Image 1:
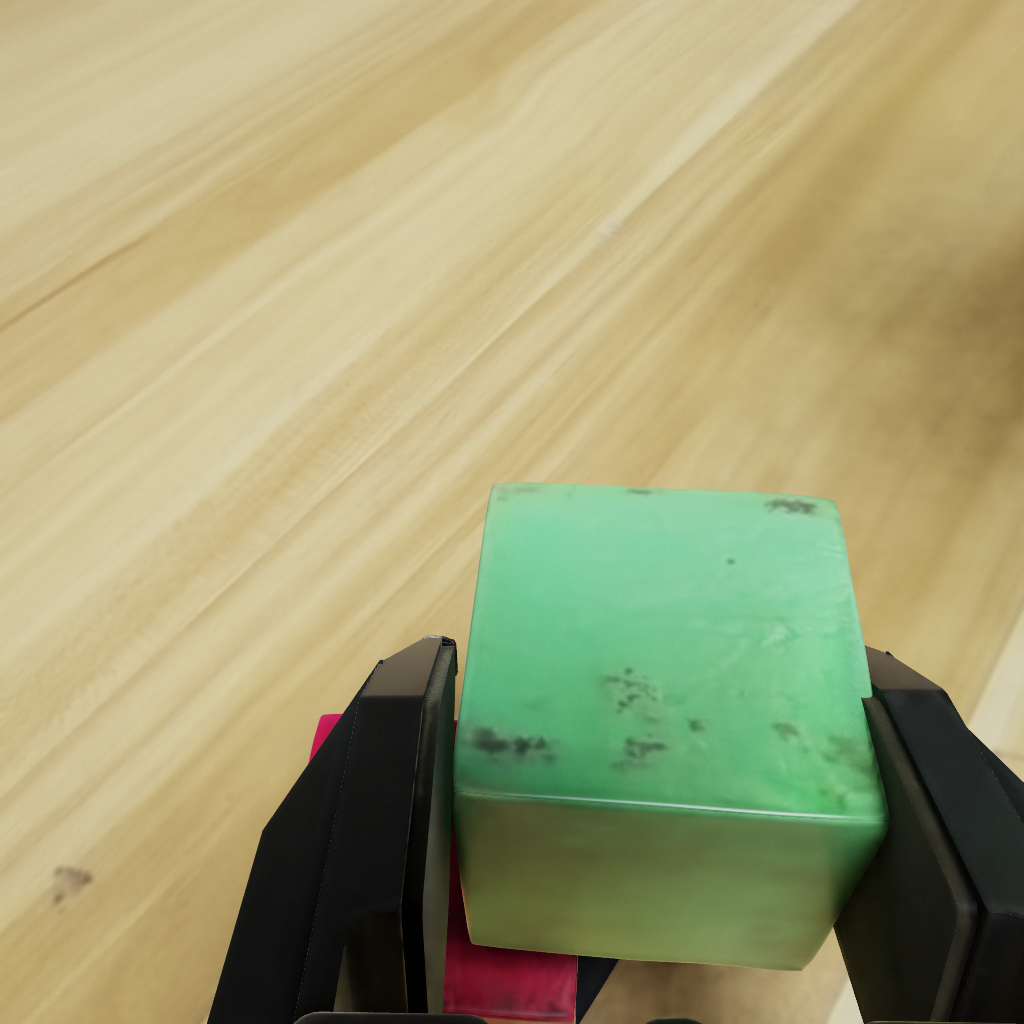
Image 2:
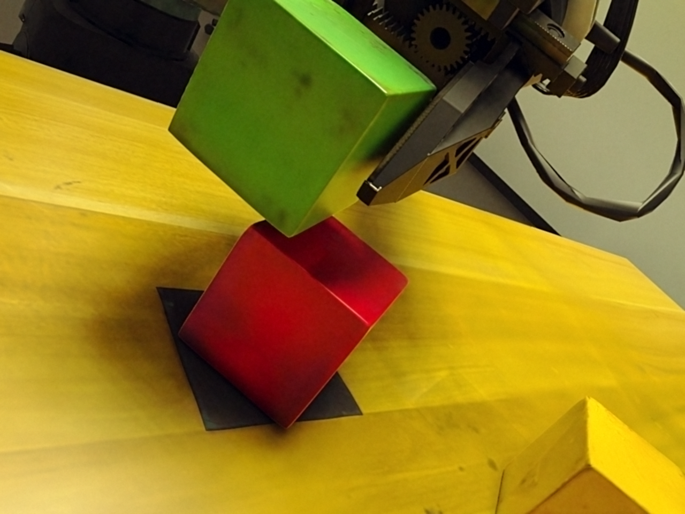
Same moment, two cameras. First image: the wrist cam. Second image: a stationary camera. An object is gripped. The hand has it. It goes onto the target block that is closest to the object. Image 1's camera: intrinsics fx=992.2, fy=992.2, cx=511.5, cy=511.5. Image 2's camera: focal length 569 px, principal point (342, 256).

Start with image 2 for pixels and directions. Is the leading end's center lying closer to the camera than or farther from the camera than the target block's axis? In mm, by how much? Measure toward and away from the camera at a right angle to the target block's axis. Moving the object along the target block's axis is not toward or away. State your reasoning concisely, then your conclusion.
Image 2: leading end at (269, 170), target block at (338, 253)
Image 1: leading end at (636, 803), target block at (434, 850)
Let g be the gap along the axis, d the offset away from image 2's camera, and s the offset to the right in image 2
s ≈ -26.8 mm
In image 2 it looks 6.7 mm out along the axis: 0.91 g + 0.42 d + 0.04 s = 6.7
In image 1 it looks 0.3 mm out along the axis: 0.34 g - 0.94 d + 0.04 s = 0.3
Solving: g = 7.9 mm, d = 1.4 mm
Answer: 1.4 mm farther

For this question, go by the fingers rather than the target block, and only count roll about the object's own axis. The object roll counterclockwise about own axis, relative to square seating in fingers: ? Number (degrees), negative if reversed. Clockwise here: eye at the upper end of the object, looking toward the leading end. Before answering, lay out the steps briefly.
Across its leading end, its midline runs from (215, 123) to (326, 220)
Square in the fingers, that would run from (213, 123) to (327, 219)
So it's rolled about 3° clockwise
Answer: -3

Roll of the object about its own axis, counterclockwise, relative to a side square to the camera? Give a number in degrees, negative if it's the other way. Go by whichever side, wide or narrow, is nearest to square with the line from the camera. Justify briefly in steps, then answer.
Across its leading end, its midline runs from (215, 123) to (326, 220)
Square to the camera, that would run from (202, 128) to (333, 210)
So it's rolled about 21° clockwise
Answer: -21

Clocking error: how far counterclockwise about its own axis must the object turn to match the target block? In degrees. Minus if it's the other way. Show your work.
Across its leading end, its midline runs from (215, 123) to (326, 220)
Matched to the target block, that would run from (214, 123) to (326, 219)
So it's rolled about 1° clockwise
Answer: +1

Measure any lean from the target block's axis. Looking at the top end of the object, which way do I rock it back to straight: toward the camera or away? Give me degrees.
Away from the camera, 4°

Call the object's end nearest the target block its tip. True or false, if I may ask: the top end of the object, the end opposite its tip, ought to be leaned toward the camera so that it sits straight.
False

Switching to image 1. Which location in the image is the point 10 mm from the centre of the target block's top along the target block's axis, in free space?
(429, 821)

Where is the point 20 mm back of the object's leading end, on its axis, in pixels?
(650, 723)

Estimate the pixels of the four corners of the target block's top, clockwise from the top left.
(316, 708), (583, 724), (577, 1022), (256, 999)

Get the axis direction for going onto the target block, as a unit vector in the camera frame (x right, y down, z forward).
[0.00, 0.62, 0.78]

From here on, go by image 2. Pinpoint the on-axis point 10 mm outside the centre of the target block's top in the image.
(358, 224)

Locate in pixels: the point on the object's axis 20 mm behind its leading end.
(308, 106)

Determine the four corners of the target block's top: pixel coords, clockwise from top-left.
(245, 221), (312, 195), (413, 278), (372, 328)

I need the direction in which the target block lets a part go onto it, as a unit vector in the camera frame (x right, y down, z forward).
[-0.54, 0.73, 0.42]

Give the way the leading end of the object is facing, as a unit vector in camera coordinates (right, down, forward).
[-0.53, 0.70, 0.48]

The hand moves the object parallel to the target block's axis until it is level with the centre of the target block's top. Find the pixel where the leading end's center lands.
(255, 194)

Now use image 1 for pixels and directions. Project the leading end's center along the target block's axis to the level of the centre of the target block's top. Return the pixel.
(631, 826)
